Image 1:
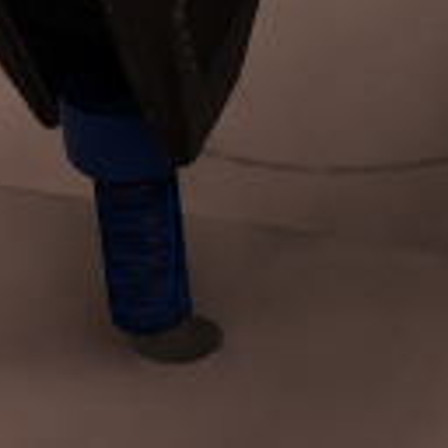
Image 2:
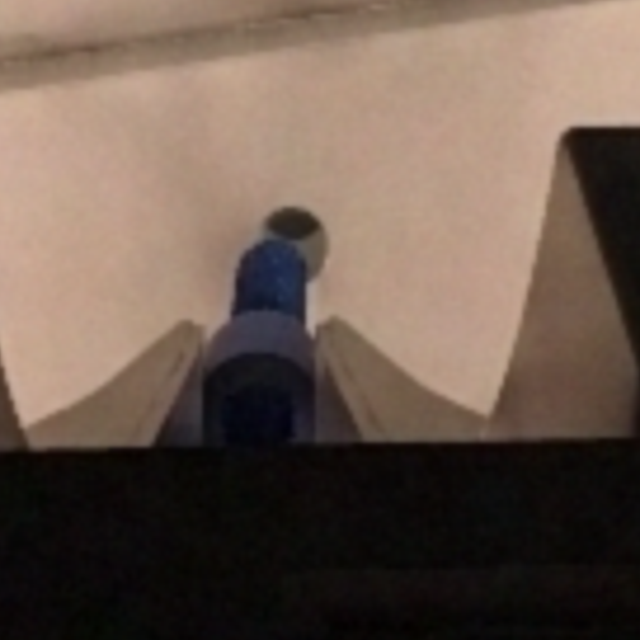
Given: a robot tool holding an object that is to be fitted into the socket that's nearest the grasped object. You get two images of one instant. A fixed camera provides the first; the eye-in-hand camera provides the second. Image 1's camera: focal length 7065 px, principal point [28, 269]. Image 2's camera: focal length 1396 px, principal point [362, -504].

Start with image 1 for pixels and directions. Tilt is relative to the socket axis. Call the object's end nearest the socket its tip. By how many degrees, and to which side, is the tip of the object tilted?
3° to the right
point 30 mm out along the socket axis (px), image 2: [279, 370]
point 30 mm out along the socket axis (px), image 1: [160, 81]
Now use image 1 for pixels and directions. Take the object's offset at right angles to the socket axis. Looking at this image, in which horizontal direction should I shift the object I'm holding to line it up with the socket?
To the right.
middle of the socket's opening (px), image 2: [290, 247]
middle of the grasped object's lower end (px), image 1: [150, 310]
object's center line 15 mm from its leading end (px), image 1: [135, 188]
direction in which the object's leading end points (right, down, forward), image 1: [0.11, 0.80, 0.59]
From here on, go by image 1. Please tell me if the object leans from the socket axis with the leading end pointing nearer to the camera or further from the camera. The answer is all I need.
further
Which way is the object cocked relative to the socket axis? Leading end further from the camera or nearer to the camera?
further
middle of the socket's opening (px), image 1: [176, 337]
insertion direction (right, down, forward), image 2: [-0.02, 0.13, 0.99]
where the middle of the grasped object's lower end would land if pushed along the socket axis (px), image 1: [152, 340]
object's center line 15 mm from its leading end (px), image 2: [264, 343]
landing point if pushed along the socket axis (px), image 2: [273, 260]
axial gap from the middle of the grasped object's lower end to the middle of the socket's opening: 3.6 mm
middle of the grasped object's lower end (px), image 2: [272, 272]
